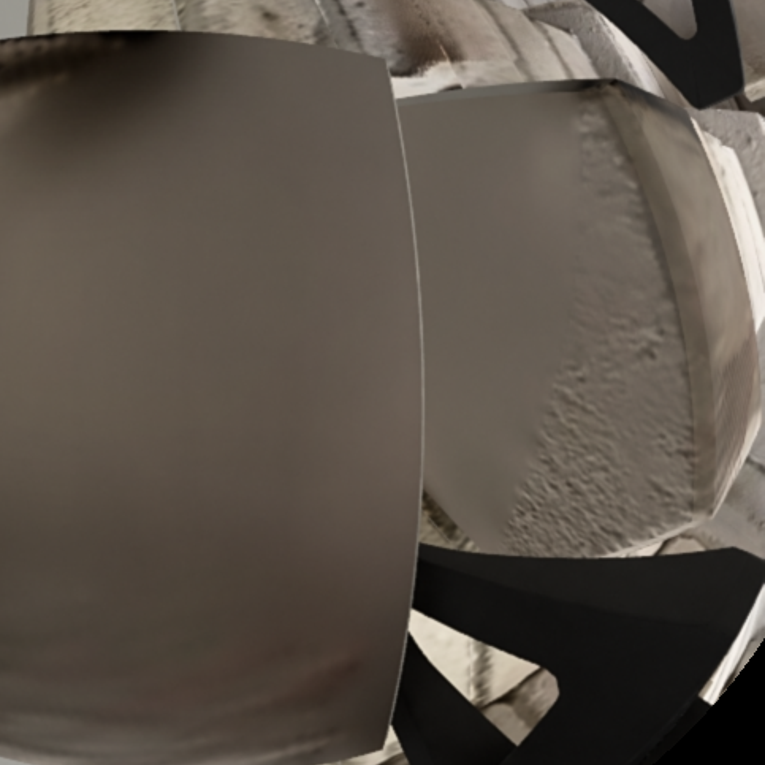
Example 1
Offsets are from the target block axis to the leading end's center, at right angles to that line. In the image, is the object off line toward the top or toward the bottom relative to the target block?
Toward the top

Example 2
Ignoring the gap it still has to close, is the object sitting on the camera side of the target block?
No

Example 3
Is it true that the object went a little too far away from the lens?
Yes

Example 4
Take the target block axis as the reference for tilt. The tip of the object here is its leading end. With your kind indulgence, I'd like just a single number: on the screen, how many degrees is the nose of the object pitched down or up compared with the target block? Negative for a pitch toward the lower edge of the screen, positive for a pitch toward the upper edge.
-13°

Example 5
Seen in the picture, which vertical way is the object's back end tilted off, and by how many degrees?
Up, 13°

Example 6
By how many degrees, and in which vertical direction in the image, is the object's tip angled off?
13° down
